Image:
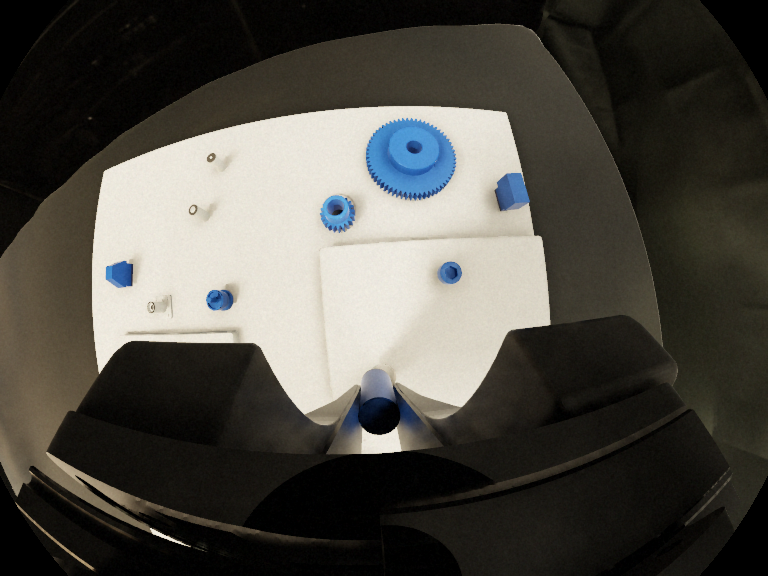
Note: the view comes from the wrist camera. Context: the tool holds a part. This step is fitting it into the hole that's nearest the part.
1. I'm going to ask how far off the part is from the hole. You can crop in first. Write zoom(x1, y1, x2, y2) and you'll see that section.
zoom(330, 330, 440, 440)
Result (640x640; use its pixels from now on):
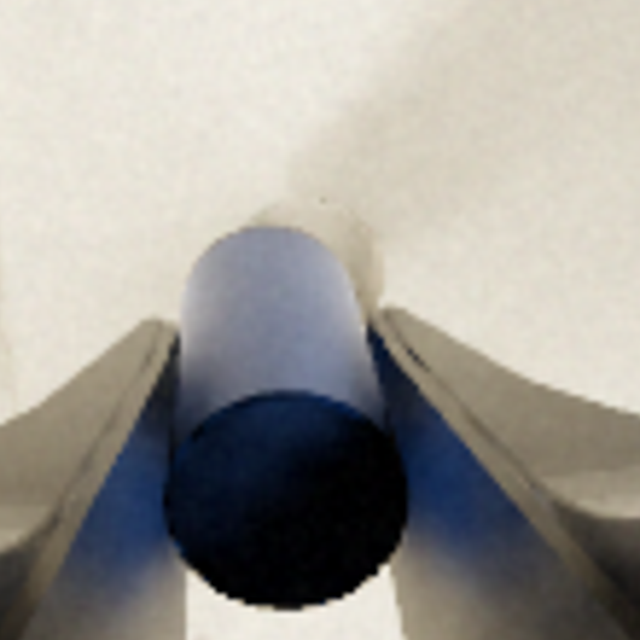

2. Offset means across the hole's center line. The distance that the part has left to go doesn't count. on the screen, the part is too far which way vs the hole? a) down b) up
b

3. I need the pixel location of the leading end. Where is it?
(268, 305)

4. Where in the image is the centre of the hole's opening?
(303, 277)

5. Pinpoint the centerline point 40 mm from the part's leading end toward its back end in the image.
(279, 453)

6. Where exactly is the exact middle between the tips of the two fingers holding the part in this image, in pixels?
(265, 353)

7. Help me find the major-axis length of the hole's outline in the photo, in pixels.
162 px

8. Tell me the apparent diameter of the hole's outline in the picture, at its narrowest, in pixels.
153 px

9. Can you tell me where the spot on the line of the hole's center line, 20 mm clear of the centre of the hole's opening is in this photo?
(313, 330)

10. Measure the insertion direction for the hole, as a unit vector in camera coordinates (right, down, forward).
[-0.05, 0.05, 1.00]

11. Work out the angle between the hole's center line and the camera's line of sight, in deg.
15 degrees

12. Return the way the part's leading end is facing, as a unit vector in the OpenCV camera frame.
[-0.05, 0.05, 1.00]

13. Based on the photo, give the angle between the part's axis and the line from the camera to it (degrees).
16 degrees

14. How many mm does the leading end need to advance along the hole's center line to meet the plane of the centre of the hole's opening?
Hard to tell from nearly end-on: probably 15 to 34 mm. A side view would help.

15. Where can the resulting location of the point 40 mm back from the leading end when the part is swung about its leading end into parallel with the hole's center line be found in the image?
(281, 452)

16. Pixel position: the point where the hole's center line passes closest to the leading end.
(312, 326)

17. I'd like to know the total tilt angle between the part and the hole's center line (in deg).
0 degrees
